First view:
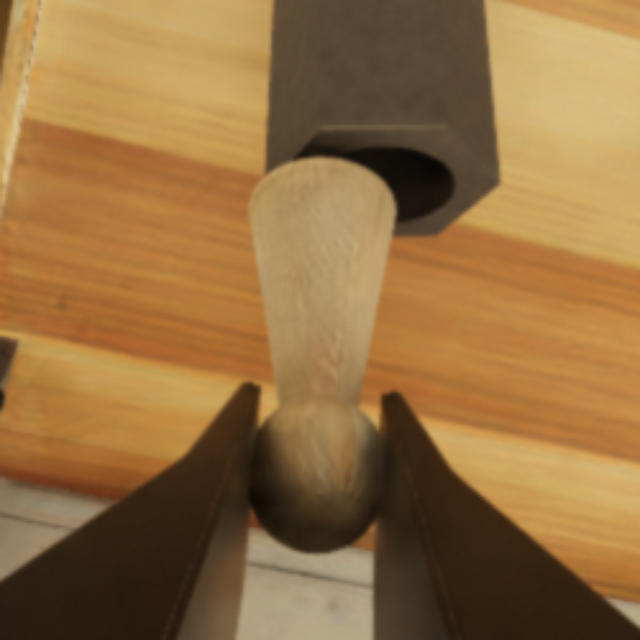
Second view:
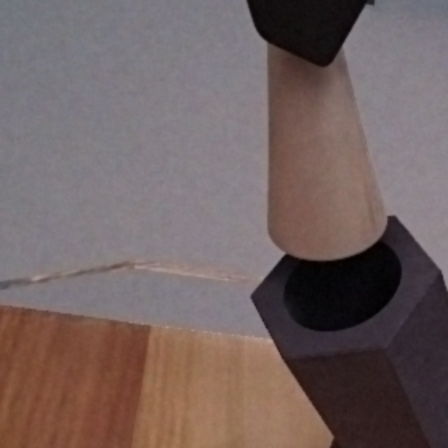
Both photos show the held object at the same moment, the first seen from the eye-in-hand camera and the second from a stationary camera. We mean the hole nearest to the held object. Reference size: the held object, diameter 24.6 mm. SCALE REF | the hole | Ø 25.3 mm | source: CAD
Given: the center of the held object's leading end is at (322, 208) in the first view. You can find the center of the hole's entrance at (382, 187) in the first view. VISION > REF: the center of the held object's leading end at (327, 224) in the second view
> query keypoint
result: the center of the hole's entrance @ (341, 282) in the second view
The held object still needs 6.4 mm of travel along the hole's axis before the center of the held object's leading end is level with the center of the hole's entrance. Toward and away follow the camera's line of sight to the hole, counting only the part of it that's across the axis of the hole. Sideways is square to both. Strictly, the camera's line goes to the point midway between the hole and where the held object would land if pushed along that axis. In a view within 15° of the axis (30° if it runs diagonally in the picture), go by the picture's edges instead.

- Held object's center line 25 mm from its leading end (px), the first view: (320, 324)
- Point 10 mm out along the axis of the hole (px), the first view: (383, 237)
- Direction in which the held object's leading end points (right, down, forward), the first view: [-0.02, -0.67, 0.74]
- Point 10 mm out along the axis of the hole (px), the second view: (325, 247)
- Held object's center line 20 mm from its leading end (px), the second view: (316, 135)
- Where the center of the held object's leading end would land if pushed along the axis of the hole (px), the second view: (337, 246)
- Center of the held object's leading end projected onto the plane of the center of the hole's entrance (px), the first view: (323, 176)
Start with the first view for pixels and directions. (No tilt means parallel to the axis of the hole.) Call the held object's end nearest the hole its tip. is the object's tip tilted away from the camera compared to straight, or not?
yes
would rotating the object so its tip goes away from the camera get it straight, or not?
no
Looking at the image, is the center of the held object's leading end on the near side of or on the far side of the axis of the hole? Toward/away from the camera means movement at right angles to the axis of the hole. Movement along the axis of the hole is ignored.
Near side
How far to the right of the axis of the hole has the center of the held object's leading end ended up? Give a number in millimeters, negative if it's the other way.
-10.3
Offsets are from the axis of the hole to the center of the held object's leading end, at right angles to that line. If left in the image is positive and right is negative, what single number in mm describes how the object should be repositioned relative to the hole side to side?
-10.3 mm
